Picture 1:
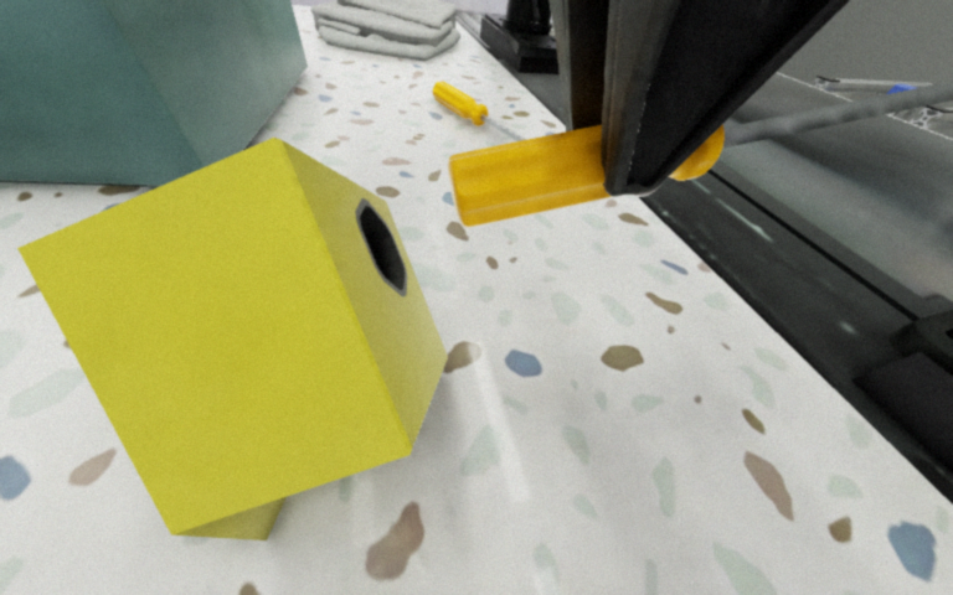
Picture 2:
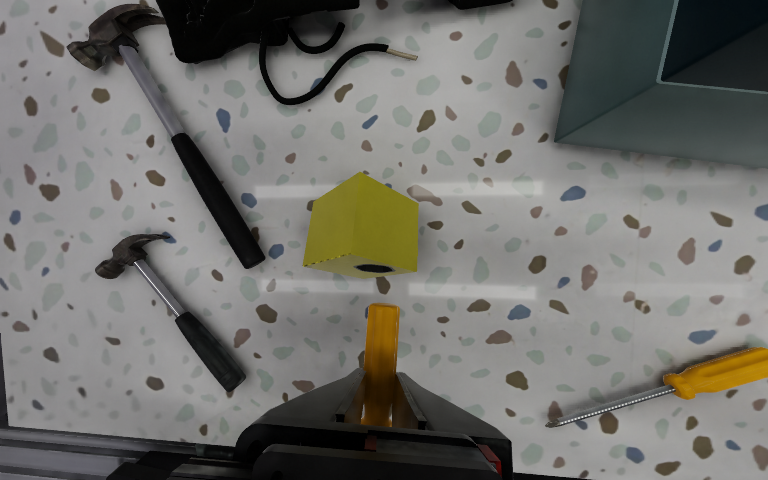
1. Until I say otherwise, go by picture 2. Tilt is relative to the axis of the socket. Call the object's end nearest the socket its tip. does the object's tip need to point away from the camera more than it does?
yes
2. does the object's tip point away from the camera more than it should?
no
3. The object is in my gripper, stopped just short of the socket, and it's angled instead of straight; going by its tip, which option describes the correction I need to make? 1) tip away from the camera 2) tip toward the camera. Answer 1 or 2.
1
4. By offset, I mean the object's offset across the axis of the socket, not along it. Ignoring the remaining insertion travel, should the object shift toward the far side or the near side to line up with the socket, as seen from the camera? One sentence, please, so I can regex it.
It should shift toward the far side.
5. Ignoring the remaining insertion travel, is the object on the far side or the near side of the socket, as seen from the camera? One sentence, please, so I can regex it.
It is on the near side.
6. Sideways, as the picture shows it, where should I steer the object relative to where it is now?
Further left
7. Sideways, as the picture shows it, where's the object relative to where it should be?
Too far right
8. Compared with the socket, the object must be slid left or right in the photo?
Left
